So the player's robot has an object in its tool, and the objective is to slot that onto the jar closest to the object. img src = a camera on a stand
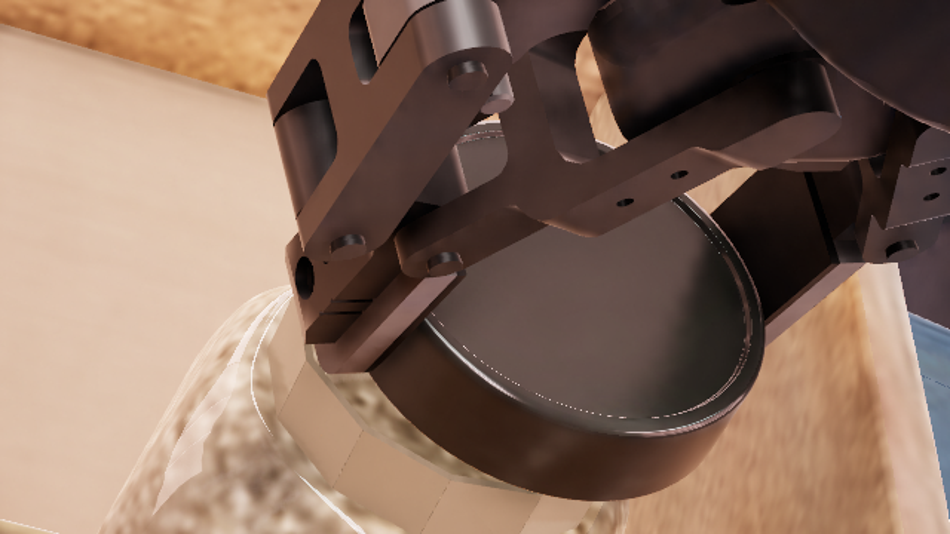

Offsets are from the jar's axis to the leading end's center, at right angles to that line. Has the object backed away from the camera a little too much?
Yes
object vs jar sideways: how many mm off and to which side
8 mm, right
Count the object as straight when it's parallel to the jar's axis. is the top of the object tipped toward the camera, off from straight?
yes
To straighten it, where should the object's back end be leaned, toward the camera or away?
It should be leaned away from the camera.
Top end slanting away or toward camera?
toward
